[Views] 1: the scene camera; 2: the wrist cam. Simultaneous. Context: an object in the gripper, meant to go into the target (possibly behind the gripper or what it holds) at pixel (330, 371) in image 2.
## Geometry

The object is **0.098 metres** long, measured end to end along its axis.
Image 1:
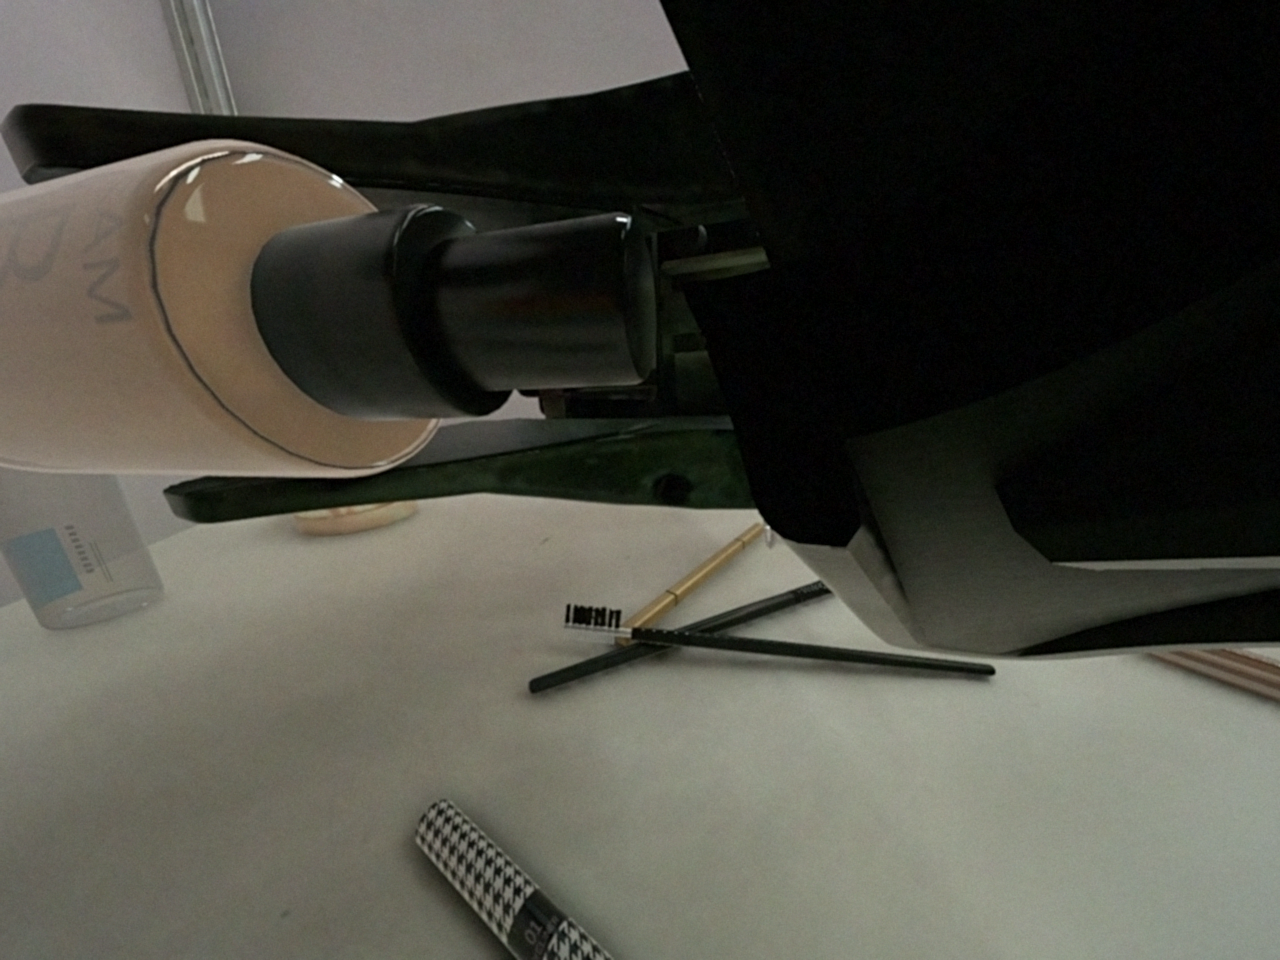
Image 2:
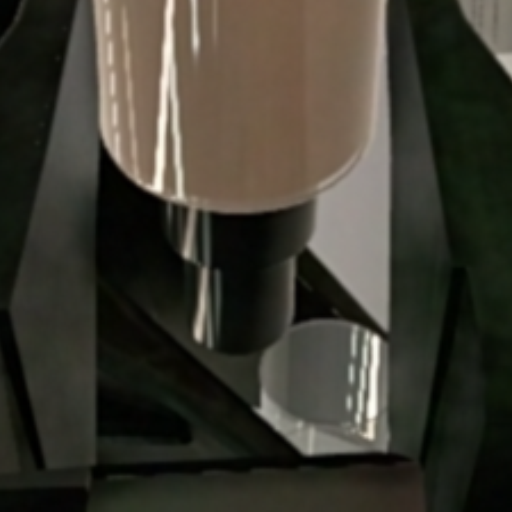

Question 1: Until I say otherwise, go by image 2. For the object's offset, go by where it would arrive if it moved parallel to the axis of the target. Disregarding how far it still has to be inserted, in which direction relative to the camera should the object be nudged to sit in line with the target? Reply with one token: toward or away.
away
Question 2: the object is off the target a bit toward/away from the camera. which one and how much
toward, 2 mm
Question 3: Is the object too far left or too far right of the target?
left
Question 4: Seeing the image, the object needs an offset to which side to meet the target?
The right
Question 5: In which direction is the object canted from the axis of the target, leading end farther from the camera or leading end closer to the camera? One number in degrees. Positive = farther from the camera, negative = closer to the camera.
-1
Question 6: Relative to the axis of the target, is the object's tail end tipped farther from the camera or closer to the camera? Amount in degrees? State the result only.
farther, 1°
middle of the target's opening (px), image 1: (767, 441)
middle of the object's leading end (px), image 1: (644, 304)
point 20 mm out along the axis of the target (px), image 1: (592, 446)
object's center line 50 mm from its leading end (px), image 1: (282, 338)
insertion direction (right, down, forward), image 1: [0.97, 0.00, -0.26]
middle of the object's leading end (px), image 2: (239, 320)
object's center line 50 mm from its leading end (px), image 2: (239, 53)
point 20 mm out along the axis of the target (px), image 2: (339, 284)
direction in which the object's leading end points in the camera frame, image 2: [-0.06, 0.79, 0.61]
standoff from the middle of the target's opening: 12 mm
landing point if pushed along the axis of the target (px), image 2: (237, 374)
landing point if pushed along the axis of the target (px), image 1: (770, 288)
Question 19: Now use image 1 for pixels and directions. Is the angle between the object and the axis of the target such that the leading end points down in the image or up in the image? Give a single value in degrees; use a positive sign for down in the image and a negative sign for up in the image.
+1
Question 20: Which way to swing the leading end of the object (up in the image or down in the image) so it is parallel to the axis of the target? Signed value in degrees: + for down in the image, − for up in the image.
-1
